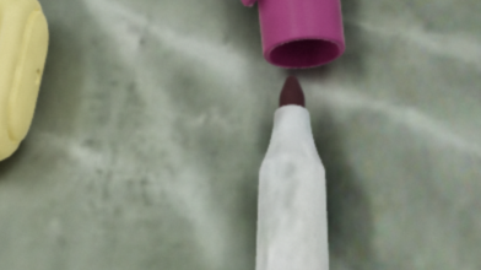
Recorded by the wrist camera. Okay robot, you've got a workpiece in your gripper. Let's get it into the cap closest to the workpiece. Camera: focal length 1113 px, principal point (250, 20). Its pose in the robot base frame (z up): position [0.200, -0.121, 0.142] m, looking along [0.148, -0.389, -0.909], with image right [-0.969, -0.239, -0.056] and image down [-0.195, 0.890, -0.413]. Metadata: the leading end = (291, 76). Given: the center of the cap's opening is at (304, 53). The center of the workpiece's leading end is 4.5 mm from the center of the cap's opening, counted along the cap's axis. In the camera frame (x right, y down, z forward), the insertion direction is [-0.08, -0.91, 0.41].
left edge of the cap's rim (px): (268, 57)
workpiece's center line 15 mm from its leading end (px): (292, 180)
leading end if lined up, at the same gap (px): (307, 85)
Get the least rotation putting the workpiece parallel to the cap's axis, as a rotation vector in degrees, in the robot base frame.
[-13, -4, 5]
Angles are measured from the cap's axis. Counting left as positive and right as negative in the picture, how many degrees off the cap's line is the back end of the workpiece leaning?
4°
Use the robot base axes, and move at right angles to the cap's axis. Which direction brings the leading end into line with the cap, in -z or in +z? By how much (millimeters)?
3.4 mm -z
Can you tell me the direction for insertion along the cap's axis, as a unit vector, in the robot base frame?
[0.31, -0.95, 0.00]
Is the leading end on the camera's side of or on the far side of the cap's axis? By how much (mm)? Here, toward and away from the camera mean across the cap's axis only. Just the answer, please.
3.5 mm to the camera's side
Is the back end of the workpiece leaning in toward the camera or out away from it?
toward
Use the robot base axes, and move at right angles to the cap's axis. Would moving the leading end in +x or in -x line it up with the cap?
-x
